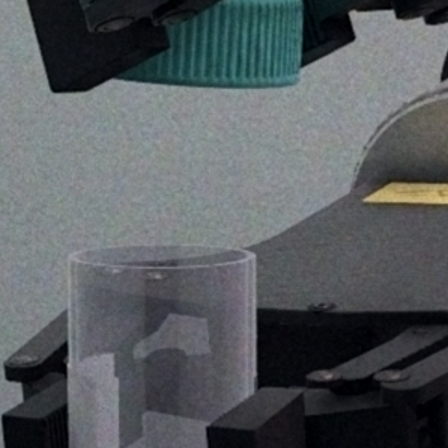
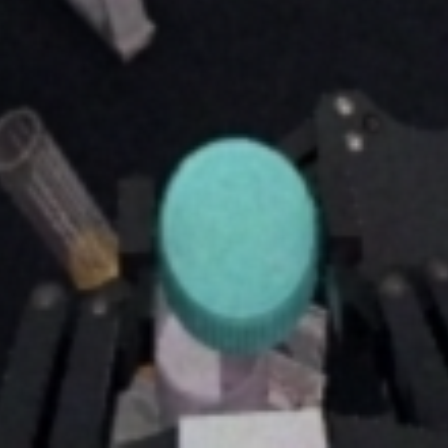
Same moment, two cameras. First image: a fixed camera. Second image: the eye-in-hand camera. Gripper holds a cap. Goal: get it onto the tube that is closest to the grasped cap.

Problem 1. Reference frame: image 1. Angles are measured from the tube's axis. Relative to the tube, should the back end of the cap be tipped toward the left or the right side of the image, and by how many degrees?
Toward the left side, 4 degrees
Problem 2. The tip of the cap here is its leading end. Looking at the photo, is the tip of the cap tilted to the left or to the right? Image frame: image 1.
To the left.
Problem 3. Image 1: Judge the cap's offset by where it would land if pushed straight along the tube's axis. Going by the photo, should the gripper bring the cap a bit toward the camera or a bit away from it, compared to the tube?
A bit toward the camera, 5 mm.
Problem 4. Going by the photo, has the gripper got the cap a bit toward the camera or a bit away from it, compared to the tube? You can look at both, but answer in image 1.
A bit away from the camera, 5 mm.
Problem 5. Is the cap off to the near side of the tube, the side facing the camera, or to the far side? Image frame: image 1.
far
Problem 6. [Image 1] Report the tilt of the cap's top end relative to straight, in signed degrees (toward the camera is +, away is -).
+4°
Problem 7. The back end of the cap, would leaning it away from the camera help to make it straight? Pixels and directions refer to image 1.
Yes
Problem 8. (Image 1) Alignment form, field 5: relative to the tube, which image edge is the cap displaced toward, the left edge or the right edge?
Right edge
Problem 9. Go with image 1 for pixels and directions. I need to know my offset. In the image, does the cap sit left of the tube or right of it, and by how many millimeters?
Right of it, 4 mm
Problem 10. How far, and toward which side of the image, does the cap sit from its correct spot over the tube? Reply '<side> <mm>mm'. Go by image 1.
right 4mm
